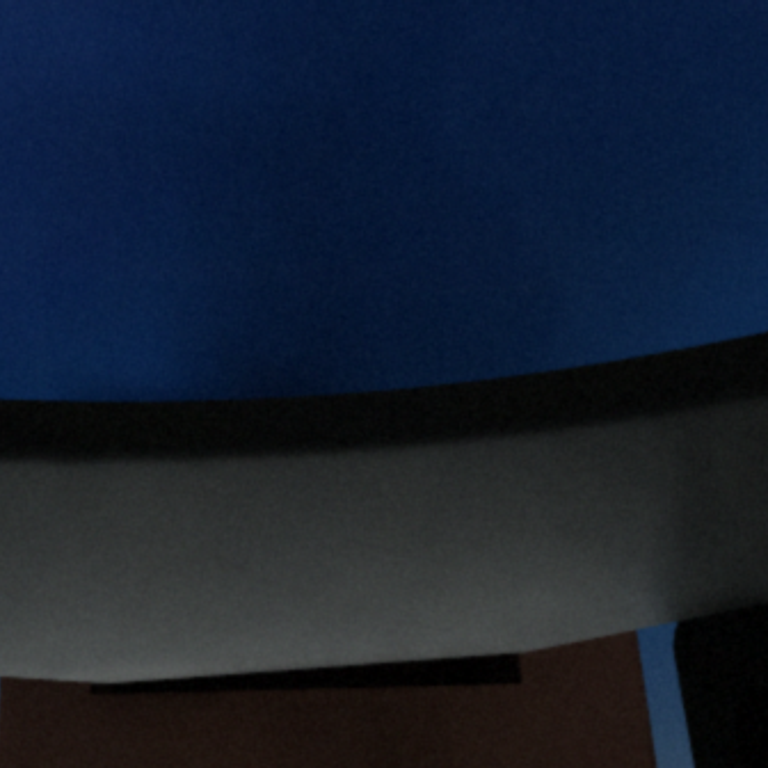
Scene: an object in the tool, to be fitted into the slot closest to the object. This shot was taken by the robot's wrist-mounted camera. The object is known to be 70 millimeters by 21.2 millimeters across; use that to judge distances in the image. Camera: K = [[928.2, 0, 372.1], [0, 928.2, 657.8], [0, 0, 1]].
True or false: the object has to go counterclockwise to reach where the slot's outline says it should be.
False.

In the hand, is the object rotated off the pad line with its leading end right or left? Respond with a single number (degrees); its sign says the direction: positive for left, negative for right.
0

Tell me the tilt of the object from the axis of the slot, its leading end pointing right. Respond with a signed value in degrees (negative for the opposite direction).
1

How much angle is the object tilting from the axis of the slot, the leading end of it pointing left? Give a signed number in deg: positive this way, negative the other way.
-1

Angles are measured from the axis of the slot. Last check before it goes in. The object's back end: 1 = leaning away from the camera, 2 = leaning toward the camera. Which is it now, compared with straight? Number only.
2

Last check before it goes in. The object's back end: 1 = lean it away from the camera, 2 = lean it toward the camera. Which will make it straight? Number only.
1

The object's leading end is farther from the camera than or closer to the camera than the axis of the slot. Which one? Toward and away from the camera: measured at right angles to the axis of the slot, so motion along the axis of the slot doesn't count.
closer
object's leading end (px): [315, 604]
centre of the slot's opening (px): [310, 616]
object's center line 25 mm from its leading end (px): [316, 586]
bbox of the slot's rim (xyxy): [90, 547, 522, 694]
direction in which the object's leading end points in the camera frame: [-0.07, 0.04, 1.00]
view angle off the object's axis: 6 degrees
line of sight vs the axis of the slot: 20 degrees
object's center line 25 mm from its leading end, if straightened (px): [330, 543]
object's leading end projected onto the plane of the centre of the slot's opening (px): [309, 625]
